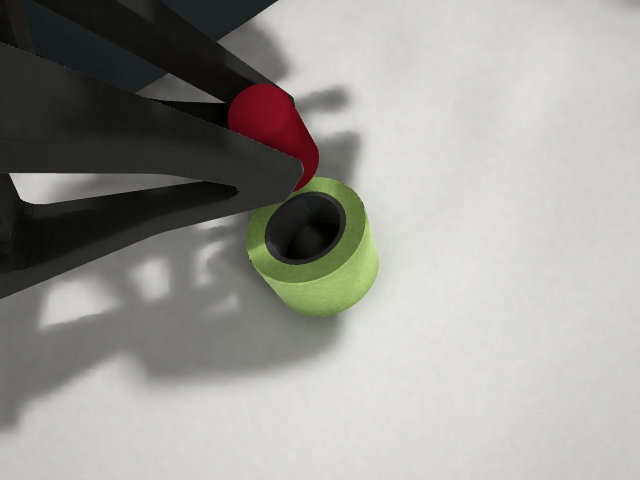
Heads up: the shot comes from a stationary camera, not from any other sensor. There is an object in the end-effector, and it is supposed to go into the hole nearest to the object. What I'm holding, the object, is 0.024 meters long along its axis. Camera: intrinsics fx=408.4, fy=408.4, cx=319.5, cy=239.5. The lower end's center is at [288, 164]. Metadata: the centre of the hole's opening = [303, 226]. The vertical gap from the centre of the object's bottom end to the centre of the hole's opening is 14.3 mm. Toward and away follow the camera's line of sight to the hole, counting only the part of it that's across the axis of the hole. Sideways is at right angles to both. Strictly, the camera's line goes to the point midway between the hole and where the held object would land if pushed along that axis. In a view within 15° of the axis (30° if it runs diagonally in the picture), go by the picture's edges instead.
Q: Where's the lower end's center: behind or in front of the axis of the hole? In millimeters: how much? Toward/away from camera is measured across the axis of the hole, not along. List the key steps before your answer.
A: Lower end at [288, 164], hole at [303, 226]
Gap along the axis ≈ 14.3 mm
Pushed straight in, it lands at [303, 195]
Its miss has a component of 27.5 px away from the viewer
Scale that way ≈ 2.66 px/mm
Offset = 27.5 / 2.66 = 10.3 mm
Answer: 10.3 mm behind

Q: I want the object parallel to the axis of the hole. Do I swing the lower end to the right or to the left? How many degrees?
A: 6° left

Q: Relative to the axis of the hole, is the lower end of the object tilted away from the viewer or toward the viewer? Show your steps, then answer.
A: If it were straight, the object would be seen about 46° from end-on
It's seen about 33° from end-on
Its tail end leans 46 - 33 = 13° toward the viewer, so its lower end points away from the viewer
Answer: Away
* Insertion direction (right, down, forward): [0.25, 0.50, 0.83]
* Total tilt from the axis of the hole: 14°
